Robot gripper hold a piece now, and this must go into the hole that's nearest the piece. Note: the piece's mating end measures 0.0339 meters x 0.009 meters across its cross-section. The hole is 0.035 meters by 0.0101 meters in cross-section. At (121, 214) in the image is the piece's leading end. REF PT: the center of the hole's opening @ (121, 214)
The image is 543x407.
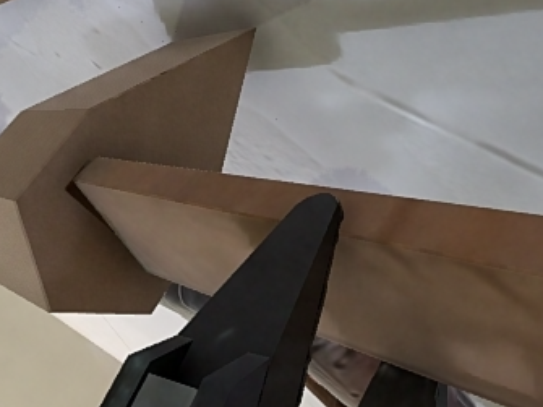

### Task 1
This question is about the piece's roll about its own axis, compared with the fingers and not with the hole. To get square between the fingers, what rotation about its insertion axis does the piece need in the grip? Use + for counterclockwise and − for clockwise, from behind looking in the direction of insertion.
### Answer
8.8°

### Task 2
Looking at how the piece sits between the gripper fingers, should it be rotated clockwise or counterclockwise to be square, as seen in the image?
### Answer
Counterclockwise

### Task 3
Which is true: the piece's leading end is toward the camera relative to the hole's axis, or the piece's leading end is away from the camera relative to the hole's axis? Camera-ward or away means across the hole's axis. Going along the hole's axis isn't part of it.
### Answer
toward

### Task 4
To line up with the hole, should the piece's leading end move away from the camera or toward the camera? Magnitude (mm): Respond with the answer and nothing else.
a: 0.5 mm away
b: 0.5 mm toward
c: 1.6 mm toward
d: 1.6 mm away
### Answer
d

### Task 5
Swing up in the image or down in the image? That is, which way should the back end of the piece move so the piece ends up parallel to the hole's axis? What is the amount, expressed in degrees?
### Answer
up, 0.7 degrees

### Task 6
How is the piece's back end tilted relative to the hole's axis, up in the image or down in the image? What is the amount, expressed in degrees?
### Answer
down, 0.7 degrees

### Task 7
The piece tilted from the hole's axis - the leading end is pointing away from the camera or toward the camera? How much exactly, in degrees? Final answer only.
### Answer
toward, 1.2 degrees

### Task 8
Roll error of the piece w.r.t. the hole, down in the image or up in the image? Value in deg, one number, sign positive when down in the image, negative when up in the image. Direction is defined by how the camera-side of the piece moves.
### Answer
-9.0

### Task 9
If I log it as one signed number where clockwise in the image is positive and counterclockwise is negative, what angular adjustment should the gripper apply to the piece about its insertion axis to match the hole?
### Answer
-9.0°

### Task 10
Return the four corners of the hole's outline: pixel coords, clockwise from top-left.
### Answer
(88, 158), (173, 236), (153, 267), (63, 189)

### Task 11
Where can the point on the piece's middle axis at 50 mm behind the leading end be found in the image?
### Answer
(241, 245)

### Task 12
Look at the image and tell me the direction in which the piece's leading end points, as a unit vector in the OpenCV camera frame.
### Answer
[-0.63, 0.04, 0.78]

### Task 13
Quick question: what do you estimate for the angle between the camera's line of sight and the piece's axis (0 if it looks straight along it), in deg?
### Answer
30.3 degrees

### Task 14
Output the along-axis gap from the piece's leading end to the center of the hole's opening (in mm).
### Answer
2.8 mm

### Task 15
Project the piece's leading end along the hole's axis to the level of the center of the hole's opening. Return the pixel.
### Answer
(116, 213)
